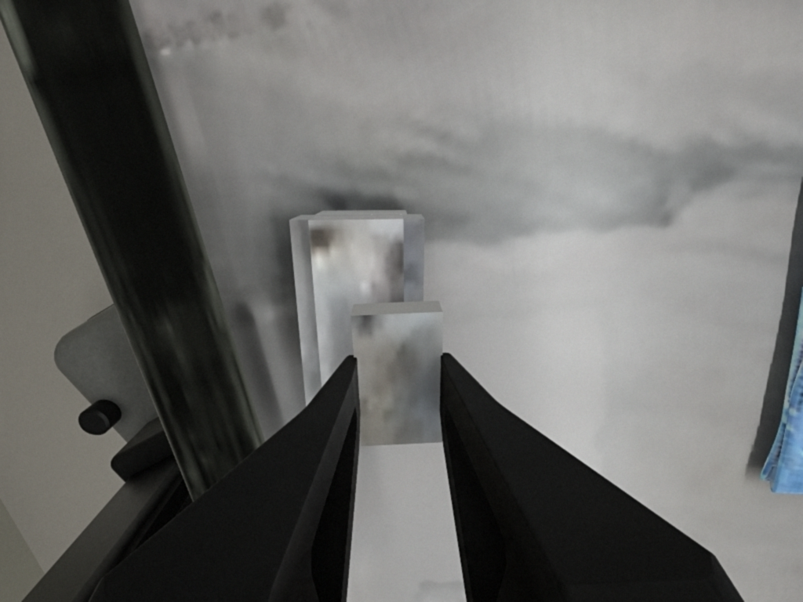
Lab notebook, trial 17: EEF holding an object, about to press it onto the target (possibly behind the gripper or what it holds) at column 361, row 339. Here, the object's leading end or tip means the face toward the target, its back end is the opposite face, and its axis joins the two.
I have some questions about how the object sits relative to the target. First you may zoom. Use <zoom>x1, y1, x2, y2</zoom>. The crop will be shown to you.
<zoom>180, 160, 570, 550</zoom>
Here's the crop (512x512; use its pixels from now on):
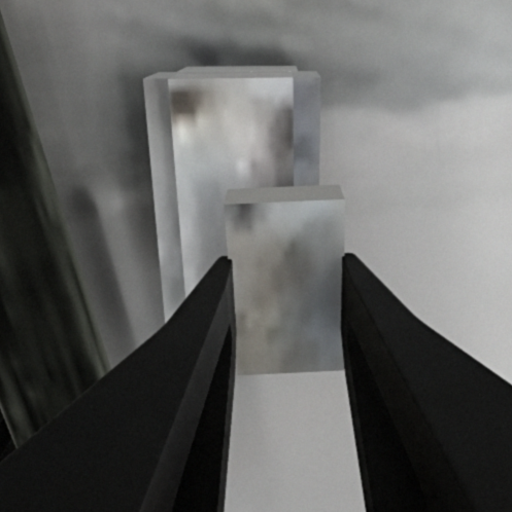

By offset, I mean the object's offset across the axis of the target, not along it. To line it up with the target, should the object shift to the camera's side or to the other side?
the camera's side

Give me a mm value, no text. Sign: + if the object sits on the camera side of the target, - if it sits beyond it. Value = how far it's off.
-2.9

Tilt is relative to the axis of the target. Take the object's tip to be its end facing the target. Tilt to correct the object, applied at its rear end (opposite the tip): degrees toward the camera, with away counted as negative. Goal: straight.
2°

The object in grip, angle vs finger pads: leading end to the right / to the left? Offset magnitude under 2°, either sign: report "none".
none

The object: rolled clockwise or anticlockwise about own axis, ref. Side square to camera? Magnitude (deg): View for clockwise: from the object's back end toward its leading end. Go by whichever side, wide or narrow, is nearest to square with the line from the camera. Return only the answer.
clockwise, 1°
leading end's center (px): [286, 272]
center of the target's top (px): [237, 235]
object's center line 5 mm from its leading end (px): [287, 283]
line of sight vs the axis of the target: 24°
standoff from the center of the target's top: 12.5 mm
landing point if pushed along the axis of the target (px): [286, 249]
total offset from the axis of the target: 13.1 mm
